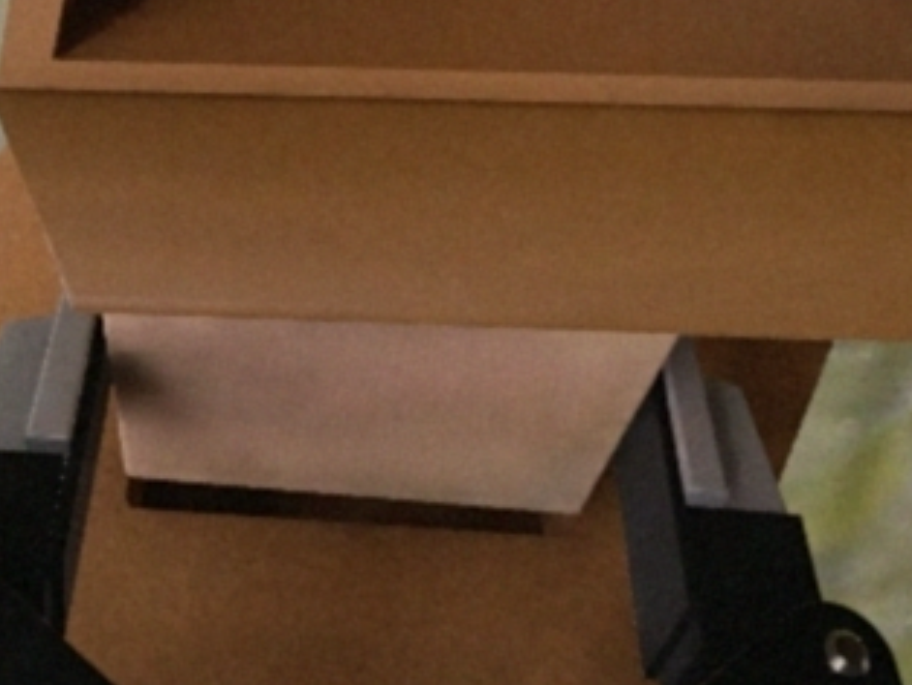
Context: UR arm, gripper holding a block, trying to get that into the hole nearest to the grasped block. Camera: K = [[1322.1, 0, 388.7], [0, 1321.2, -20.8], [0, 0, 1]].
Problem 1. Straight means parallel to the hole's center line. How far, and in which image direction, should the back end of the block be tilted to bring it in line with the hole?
2° to the left

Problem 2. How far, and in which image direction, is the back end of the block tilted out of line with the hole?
2° to the right

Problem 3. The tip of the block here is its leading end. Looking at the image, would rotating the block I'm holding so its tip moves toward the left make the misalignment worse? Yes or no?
Yes

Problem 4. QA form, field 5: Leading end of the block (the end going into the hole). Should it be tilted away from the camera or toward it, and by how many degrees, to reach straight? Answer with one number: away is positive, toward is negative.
-3°
